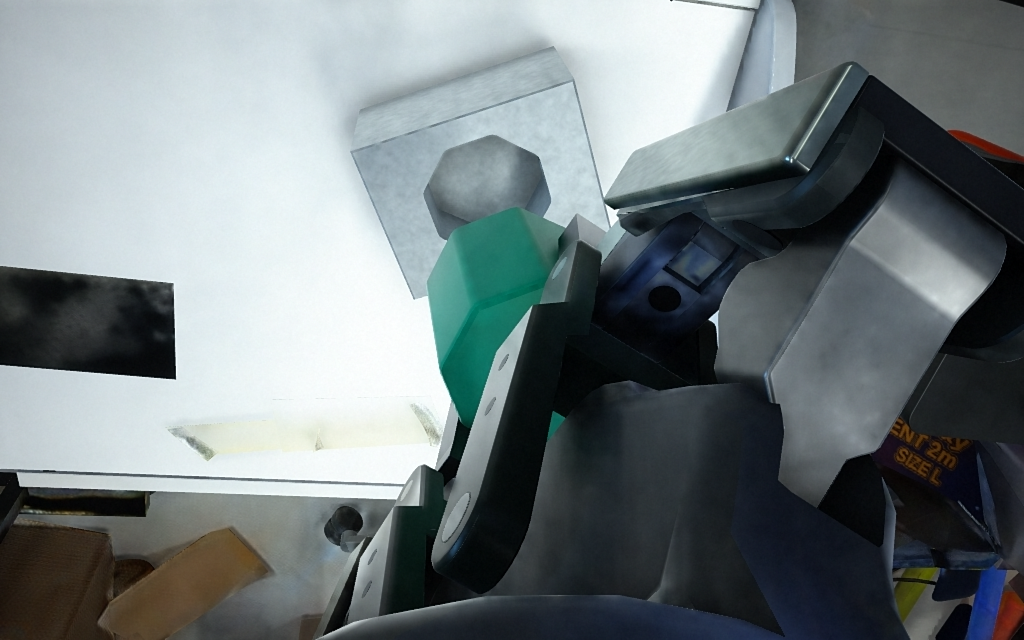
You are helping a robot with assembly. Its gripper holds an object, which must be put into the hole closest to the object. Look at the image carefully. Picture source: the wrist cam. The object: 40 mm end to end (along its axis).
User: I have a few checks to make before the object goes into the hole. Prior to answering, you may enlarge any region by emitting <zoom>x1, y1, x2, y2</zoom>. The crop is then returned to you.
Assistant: <zoom>240, 50, 700, 510</zoom>
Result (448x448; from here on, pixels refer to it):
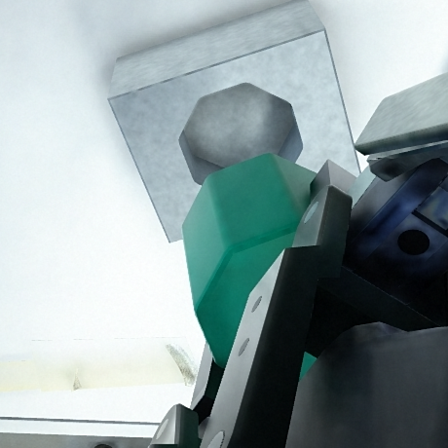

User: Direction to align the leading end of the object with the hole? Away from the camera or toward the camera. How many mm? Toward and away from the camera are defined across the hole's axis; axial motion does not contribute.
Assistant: away, 8 mm

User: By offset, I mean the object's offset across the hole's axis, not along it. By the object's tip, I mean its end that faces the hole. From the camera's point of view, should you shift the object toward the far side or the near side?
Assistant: The far side

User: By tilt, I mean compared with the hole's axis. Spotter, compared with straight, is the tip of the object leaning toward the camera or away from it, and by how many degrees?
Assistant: Away from the camera, 2°

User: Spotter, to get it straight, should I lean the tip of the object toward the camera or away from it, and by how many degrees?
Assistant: Toward the camera, 2°
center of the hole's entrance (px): (242, 143)
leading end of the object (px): (262, 227)
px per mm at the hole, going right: 2.9
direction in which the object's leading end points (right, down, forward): [-0.17, -0.48, 0.86]

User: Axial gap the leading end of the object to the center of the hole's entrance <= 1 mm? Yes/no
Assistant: no
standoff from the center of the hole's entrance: 74 mm
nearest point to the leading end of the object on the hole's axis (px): (261, 254)
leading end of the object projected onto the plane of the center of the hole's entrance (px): (241, 122)
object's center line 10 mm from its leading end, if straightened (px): (265, 247)
